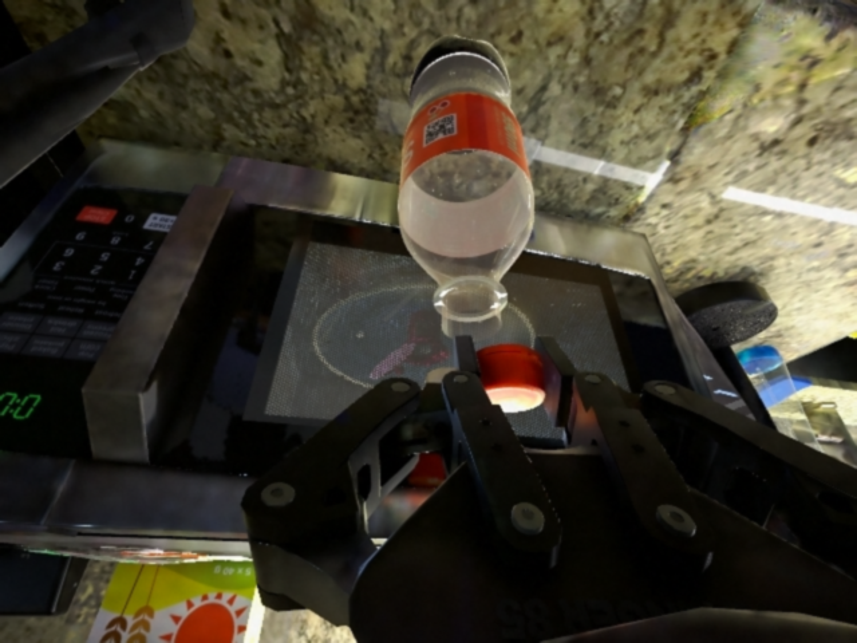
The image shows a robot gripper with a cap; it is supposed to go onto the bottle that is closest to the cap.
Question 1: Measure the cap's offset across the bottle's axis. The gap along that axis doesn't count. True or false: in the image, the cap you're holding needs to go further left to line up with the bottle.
True

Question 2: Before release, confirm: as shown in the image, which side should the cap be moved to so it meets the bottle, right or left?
Left

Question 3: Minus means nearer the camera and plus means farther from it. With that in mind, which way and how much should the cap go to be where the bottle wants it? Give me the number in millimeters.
-5.0 mm

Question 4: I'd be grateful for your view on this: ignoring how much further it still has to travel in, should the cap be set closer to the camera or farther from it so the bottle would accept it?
closer

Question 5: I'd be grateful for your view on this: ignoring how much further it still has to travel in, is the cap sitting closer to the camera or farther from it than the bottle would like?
farther
